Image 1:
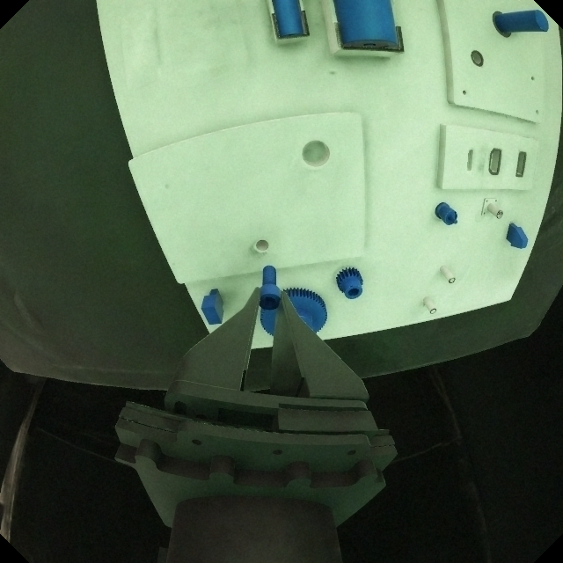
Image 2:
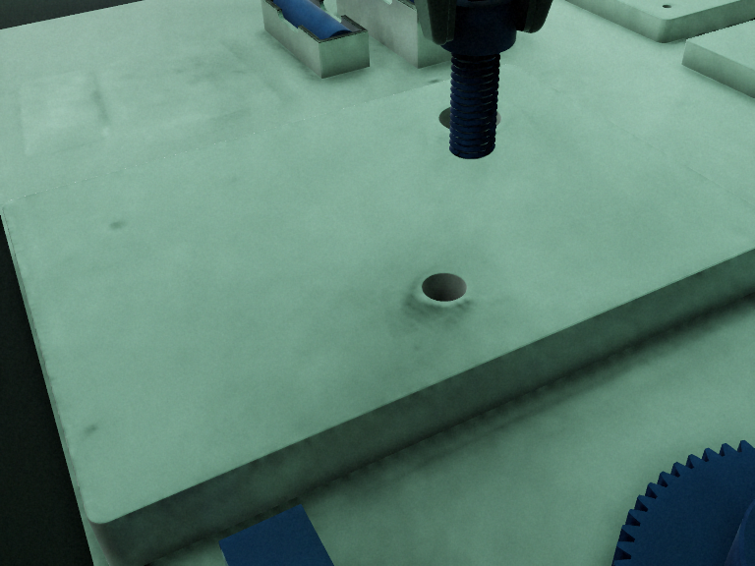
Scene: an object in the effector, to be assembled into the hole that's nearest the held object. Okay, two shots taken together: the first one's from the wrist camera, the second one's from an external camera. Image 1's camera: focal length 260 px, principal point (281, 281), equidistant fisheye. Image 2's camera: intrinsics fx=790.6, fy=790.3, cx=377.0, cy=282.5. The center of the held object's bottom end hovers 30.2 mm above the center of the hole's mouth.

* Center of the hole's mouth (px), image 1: (262, 245)
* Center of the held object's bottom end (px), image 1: (269, 270)
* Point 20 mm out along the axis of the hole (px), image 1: (261, 261)
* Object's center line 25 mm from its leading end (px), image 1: (269, 298)
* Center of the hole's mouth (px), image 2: (444, 286)
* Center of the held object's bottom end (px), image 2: (472, 149)
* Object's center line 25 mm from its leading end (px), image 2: (477, 11)
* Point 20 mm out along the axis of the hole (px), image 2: (445, 203)
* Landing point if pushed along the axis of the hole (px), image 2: (467, 280)
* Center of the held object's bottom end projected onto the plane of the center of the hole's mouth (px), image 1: (269, 245)
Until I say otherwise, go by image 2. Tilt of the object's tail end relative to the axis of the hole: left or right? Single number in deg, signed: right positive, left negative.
0.3
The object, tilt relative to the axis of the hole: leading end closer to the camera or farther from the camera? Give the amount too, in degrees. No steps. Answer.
Farther, 0.6 degrees
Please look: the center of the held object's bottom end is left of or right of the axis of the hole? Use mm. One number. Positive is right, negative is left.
5
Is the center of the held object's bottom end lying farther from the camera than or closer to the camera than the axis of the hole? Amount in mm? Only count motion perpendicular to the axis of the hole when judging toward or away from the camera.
Farther, 2 mm
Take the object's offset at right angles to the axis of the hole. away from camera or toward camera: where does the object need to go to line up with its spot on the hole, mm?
toward camera, 2 mm
